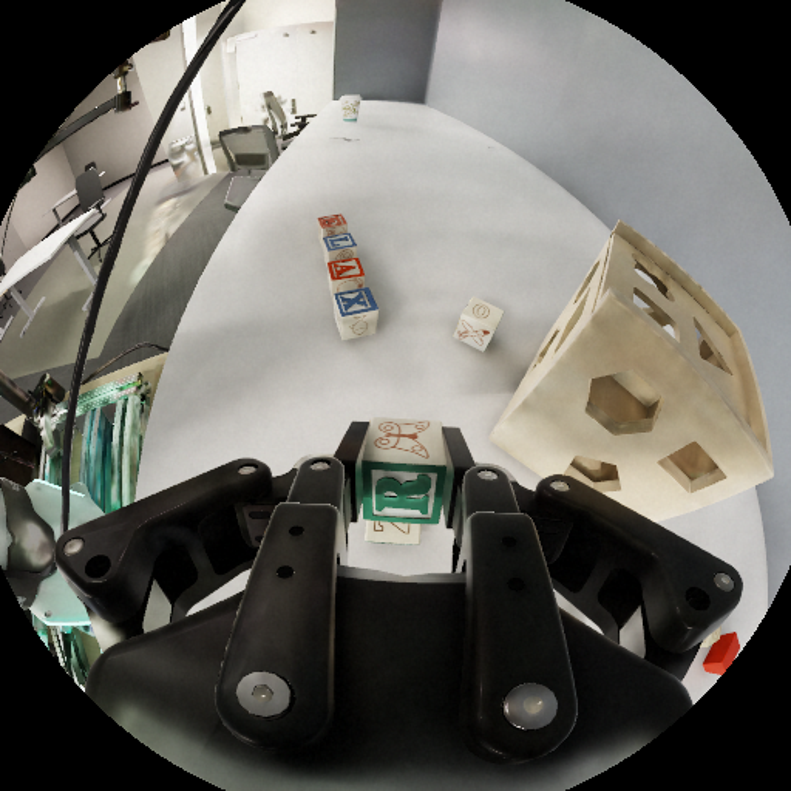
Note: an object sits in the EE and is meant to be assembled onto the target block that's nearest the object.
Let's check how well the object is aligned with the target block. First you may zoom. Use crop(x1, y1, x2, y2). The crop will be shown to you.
crop(310, 400, 480, 570)
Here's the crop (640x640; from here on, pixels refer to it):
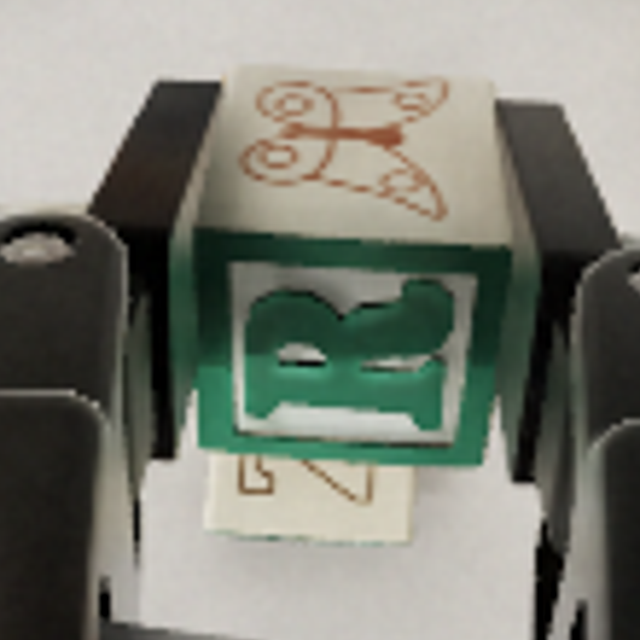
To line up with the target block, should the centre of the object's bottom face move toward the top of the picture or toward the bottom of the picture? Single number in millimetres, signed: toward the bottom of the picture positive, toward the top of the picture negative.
4.0
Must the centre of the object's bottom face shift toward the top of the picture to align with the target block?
No
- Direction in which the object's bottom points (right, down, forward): [-0.03, 0.91, 0.41]
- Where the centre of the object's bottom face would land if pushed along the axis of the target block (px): (319, 407)
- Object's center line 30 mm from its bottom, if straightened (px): (383, 307)
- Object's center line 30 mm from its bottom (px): (359, 142)
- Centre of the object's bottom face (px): (346, 365)
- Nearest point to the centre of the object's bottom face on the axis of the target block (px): (343, 400)
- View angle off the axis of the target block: 8°
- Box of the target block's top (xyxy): [202, 322, 424, 546]
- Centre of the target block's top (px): (316, 435)
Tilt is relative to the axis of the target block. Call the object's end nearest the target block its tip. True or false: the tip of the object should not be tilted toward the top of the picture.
False
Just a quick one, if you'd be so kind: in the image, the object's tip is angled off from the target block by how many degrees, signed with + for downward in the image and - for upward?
+36°
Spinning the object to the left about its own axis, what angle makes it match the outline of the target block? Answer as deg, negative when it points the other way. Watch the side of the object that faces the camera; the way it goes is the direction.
-2
